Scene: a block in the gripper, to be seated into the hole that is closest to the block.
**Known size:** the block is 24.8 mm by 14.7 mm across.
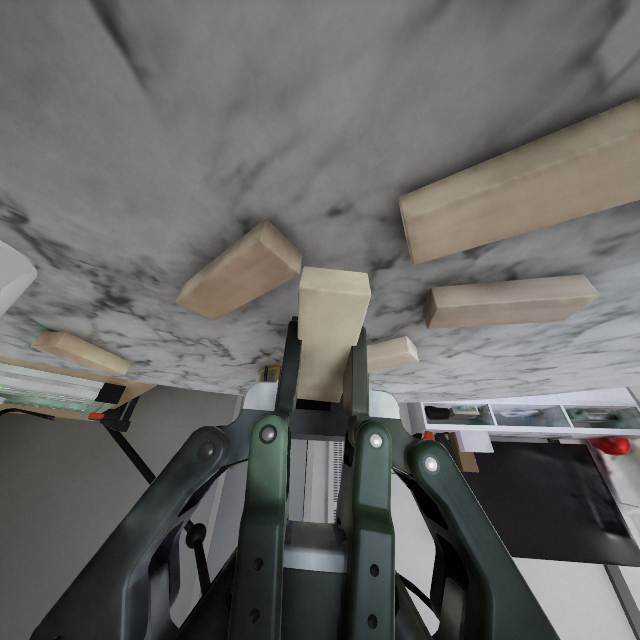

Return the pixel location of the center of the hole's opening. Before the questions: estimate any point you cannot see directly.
[314, 396]

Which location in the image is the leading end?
[318, 389]

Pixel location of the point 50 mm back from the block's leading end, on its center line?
[327, 329]

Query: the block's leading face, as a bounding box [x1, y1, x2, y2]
[295, 376, 339, 403]

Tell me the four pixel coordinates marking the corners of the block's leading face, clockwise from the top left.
[299, 376], [339, 380], [339, 403], [295, 398]

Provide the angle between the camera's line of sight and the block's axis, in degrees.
30°

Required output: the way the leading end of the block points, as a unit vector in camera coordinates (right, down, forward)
[-0.08, 0.74, 0.67]

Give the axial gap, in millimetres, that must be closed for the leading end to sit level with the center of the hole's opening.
Can't tell exactly when looking along the axis: roughly 0 to 13 mm. A side view would help.

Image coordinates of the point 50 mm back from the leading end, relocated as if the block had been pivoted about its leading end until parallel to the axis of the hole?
[324, 356]

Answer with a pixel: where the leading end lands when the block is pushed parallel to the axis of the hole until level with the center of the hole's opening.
[318, 392]

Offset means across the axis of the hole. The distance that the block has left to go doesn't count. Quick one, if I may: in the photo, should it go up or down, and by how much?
Down, 2.5 mm

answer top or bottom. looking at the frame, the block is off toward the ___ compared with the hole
top

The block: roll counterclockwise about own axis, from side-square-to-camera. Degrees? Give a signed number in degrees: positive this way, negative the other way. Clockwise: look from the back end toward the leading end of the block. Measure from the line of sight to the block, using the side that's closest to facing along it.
4

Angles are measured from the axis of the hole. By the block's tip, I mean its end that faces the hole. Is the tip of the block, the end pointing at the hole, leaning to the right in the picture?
No

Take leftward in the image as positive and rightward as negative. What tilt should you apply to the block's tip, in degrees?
-2°

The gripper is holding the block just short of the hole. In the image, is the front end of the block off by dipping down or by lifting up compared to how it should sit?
down

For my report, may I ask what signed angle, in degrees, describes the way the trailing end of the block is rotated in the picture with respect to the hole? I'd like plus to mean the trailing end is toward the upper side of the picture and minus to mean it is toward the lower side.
+16°
